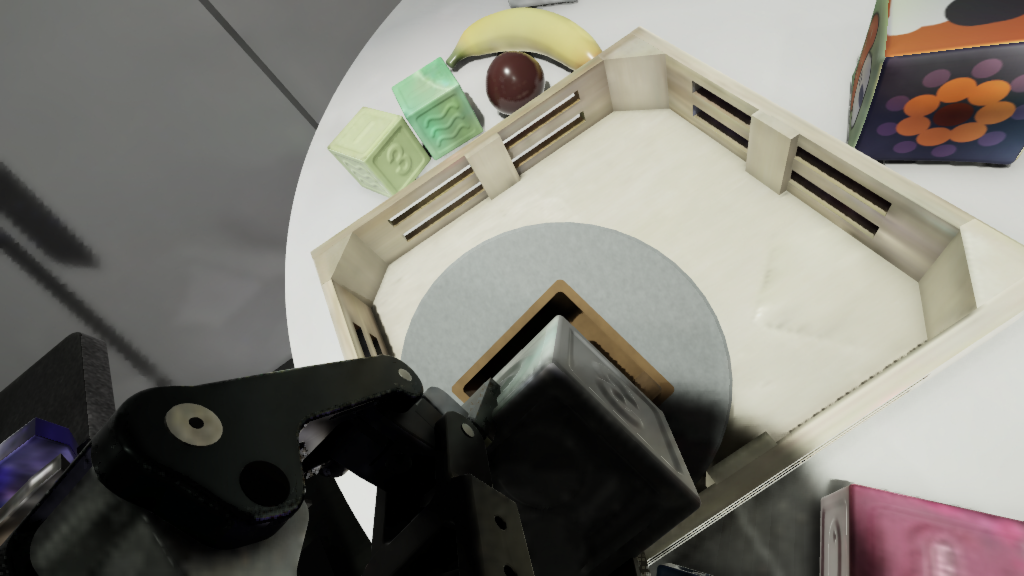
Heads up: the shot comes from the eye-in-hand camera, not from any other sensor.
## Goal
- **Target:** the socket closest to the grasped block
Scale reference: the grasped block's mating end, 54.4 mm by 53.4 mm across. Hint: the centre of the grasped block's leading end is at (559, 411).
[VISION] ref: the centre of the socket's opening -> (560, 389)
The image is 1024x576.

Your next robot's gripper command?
Swing the grasped block's tail end 2° to the right and 2° nearer to the camera, pivoting on its leading end. Shift the grasped block 0.0048 m nearer to the camera. Then push it straight in.
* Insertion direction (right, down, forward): [0.09, -0.13, 0.99]
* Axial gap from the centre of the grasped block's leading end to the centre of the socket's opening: 0.0102 m
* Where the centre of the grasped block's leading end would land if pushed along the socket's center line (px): (559, 401)
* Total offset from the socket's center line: 0.0048 m
